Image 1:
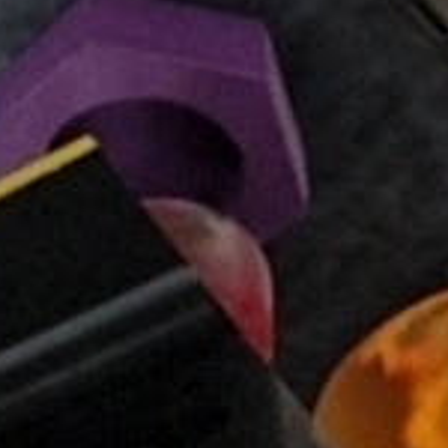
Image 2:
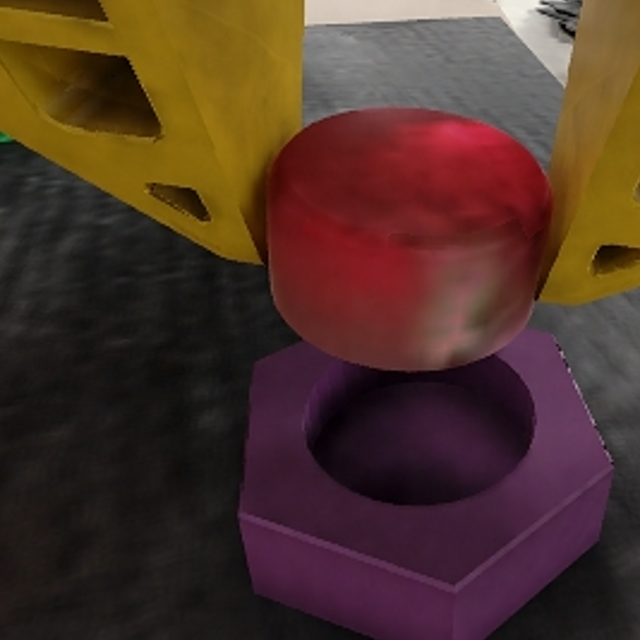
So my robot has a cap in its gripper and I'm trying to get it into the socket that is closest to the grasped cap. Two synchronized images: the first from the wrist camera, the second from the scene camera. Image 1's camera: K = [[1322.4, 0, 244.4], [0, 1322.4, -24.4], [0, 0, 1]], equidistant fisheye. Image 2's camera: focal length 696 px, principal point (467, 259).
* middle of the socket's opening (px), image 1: (143, 180)
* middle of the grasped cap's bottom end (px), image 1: (162, 281)
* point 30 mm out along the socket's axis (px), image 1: (137, 307)
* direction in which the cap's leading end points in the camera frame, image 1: [-0.03, -0.42, 0.91]
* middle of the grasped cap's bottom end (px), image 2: (405, 283)
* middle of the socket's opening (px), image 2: (420, 408)
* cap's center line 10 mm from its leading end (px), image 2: (411, 216)
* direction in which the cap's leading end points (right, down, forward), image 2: [-0.13, 0.80, 0.58]
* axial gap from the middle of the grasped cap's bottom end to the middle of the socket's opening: 24.7 mm
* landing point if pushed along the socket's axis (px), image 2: (406, 425)
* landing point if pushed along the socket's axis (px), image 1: (165, 178)
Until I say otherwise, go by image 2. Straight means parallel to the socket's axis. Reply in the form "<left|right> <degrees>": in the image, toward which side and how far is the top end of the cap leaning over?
right 5
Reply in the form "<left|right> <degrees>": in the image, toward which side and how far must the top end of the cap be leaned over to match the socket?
left 5
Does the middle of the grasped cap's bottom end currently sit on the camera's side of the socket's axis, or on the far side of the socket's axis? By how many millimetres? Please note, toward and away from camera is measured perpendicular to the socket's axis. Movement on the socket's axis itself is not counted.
3.2 mm to the camera's side
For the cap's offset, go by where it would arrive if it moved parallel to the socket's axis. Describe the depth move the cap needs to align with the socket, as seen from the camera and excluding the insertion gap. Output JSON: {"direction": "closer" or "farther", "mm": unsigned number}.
{"direction": "farther", "mm": 3.2}
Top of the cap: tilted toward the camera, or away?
Toward
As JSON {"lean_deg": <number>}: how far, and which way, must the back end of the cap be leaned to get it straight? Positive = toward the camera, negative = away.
{"lean_deg": -3}
